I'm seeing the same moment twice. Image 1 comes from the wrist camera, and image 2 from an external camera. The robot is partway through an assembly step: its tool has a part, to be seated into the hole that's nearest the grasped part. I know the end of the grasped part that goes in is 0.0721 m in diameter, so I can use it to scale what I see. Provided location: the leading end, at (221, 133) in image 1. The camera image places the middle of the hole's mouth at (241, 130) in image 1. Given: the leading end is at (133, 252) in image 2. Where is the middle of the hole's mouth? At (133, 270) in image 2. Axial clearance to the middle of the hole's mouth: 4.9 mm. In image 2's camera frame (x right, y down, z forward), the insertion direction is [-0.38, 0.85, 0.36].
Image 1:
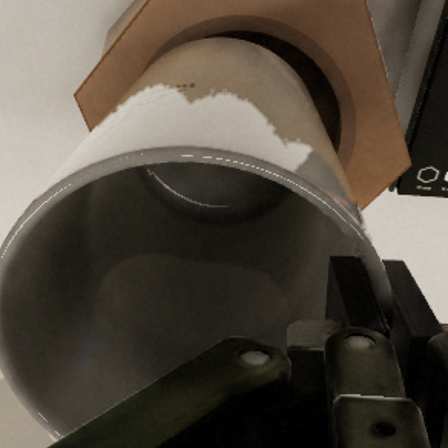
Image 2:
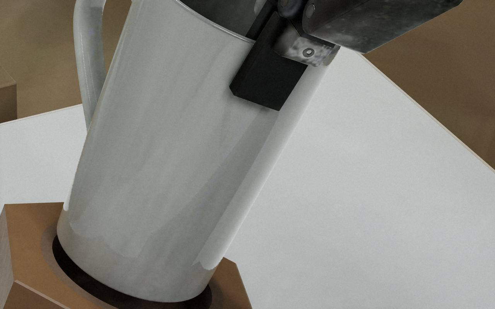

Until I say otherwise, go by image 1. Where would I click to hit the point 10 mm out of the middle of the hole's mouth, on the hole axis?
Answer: (239, 139)

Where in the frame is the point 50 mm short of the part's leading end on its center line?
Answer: (212, 188)

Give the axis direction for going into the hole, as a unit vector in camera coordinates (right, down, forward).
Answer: [0.11, -0.41, 0.91]

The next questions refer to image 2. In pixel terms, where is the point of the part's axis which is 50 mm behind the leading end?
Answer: (175, 157)

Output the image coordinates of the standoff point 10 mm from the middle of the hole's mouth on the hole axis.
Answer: (141, 251)

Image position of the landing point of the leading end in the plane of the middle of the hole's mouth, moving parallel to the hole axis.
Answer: (129, 261)

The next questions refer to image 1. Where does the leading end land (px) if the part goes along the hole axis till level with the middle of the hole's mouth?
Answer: (222, 128)

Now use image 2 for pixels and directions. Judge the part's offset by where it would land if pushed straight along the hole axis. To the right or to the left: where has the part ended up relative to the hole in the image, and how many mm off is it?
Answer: To the left, 3 mm

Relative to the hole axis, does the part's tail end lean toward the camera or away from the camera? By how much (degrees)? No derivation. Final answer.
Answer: Toward, 3°

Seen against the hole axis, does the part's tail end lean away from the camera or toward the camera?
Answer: Toward

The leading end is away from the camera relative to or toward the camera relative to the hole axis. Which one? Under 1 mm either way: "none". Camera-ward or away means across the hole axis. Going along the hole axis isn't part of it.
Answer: Away

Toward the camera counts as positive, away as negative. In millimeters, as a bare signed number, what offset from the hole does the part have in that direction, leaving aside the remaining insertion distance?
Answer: -6
